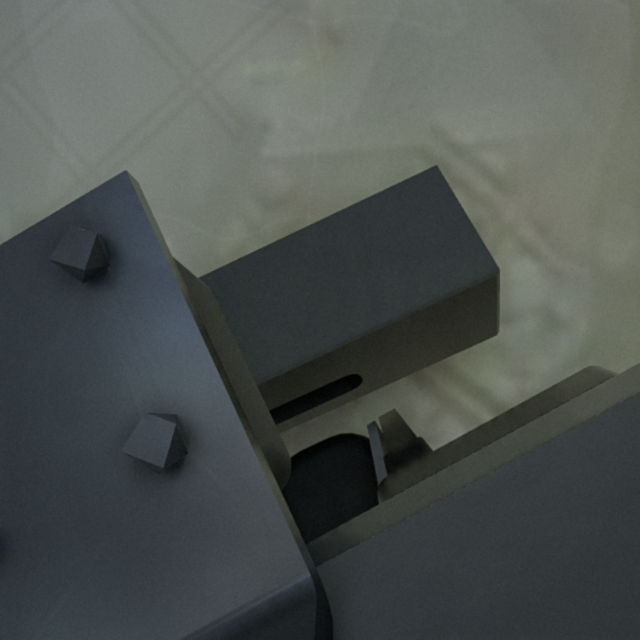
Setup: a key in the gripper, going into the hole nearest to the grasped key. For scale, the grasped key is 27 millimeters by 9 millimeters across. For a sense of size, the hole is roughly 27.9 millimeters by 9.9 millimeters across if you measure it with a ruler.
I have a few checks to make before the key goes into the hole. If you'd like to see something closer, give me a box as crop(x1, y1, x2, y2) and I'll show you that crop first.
crop(230, 290, 460, 520)
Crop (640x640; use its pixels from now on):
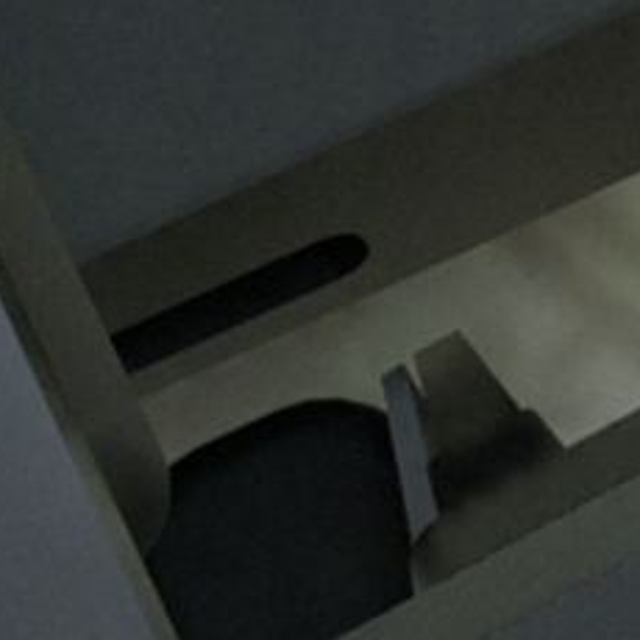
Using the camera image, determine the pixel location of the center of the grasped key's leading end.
(240, 428)
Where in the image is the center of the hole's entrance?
(205, 316)
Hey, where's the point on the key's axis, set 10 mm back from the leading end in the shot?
(290, 545)
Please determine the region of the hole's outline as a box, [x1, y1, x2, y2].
[41, 234, 370, 393]
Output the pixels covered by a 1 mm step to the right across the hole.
12.8
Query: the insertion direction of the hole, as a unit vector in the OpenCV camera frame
[-0.35, -0.82, 0.45]
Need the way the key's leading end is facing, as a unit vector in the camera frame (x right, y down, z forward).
[-0.39, -0.84, 0.36]
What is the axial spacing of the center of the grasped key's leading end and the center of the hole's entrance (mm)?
7.2
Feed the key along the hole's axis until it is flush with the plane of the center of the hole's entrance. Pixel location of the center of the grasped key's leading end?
(210, 349)
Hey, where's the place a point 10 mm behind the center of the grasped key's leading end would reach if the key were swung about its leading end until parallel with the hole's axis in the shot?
(285, 545)
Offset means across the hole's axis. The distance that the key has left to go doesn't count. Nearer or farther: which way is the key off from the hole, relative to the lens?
Farther
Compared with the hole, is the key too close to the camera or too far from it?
Too far
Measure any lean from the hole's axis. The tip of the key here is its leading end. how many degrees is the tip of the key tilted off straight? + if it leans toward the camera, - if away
+5°
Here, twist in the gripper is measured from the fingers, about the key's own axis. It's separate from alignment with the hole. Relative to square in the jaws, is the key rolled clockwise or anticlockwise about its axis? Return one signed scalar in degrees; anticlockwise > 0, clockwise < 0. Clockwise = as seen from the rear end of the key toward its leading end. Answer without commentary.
-5
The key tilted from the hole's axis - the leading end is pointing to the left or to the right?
Left
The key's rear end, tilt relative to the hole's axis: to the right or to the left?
Right
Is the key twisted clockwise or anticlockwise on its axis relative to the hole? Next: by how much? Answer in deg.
4 degrees clockwise
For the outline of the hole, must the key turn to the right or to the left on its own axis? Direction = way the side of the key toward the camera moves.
Left
